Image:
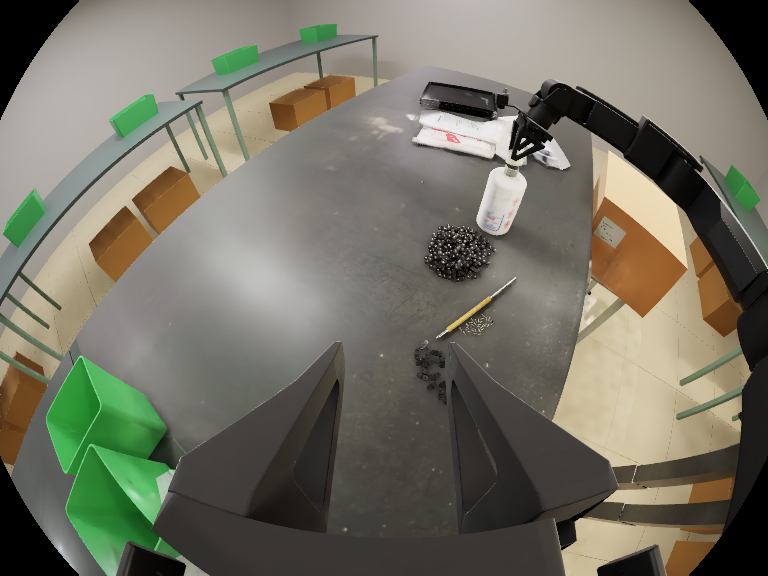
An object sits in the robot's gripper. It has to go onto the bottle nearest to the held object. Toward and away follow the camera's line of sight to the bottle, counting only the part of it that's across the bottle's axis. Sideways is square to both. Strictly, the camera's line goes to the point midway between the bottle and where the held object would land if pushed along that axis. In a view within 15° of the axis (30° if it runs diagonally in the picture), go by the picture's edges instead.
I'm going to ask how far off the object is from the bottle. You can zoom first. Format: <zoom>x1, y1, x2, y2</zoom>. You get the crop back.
<zoom>450, 110, 550, 210</zoom>
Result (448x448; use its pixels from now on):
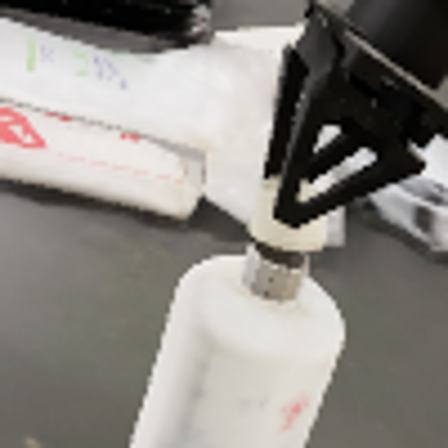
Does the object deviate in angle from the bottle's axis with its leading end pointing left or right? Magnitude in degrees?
8 degrees right
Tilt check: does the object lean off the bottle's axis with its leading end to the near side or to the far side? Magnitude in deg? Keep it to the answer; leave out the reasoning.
6 degrees to the near side
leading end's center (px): (286, 235)
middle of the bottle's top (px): (279, 252)
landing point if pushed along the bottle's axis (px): (282, 249)
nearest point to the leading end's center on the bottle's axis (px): (283, 239)
